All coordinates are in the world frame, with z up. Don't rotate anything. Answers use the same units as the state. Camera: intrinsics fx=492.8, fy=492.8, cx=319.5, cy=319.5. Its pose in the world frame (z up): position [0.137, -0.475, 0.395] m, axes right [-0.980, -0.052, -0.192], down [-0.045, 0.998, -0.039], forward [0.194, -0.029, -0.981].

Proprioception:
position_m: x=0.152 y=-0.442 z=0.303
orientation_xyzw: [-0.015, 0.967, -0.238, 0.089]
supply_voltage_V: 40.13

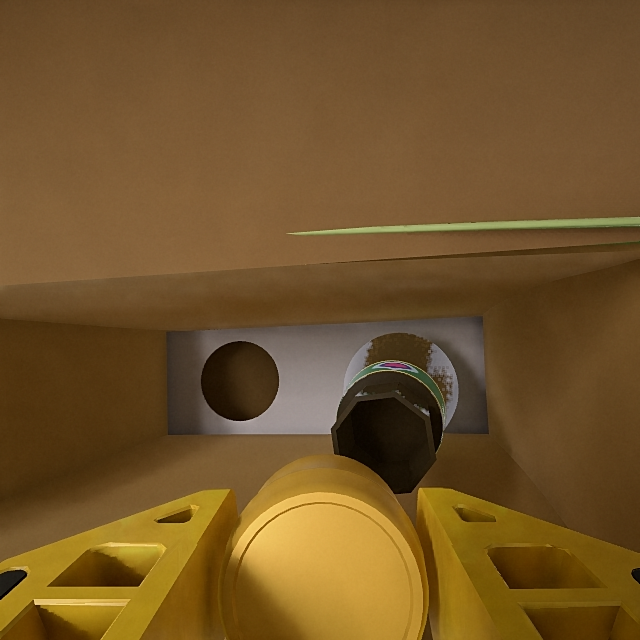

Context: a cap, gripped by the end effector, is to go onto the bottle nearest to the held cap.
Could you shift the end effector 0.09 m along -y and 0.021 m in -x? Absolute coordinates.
x=0.131 y=-0.532 z=0.303
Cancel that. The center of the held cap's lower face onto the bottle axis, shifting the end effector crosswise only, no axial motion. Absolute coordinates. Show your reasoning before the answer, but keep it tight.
Now at x=0.152 y=-0.442 z=0.303
Move by x=-0.010 y=-0.015 z=0.000
x: 0.152 - 0.010 = 0.142
y: -0.442 - 0.015 = -0.457
z: 0.303 + 0.000 = 0.303
Answer: x=0.142 y=-0.457 z=0.303
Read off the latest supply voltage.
40.13 V
